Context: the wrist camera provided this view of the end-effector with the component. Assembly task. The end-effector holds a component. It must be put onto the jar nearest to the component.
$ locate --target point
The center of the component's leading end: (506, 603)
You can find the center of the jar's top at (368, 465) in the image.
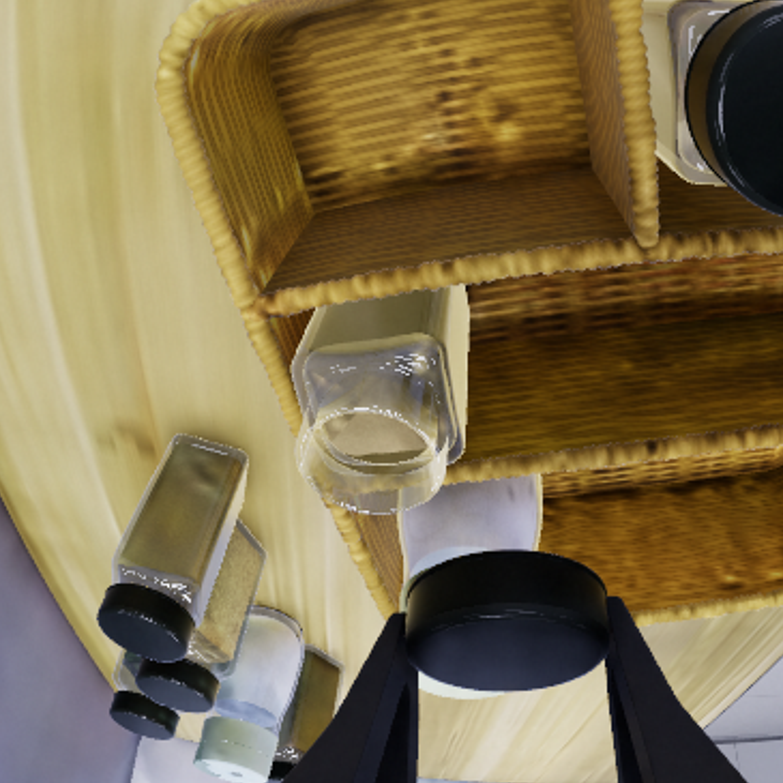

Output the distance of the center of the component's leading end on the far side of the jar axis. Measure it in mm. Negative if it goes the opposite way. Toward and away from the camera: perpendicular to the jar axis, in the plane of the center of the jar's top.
7.0
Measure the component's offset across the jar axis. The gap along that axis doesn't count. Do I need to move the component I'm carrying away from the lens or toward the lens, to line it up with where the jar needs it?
I need to move it toward the lens.
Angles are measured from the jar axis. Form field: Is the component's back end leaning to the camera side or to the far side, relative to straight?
The back end leans 6° to the far side.
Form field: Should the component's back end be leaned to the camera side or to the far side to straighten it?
The back end should be leaned 6° to the camera side.
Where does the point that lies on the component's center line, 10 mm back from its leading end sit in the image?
(507, 644)
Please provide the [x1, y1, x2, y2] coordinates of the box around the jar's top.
[293, 403, 446, 517]
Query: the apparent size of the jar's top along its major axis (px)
153
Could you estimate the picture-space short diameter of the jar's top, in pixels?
110
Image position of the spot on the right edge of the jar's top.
(446, 471)
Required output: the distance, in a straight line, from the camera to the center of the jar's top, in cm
14.9 cm
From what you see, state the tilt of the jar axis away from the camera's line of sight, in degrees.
44
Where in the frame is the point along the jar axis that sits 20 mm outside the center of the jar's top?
(356, 527)
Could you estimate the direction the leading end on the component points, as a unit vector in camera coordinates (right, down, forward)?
[0.03, -0.73, 0.68]
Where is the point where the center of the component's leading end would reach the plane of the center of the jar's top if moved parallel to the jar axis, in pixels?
(503, 496)
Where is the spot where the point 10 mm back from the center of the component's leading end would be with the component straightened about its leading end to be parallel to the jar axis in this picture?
(507, 642)
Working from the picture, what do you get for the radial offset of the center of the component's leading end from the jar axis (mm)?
34.6
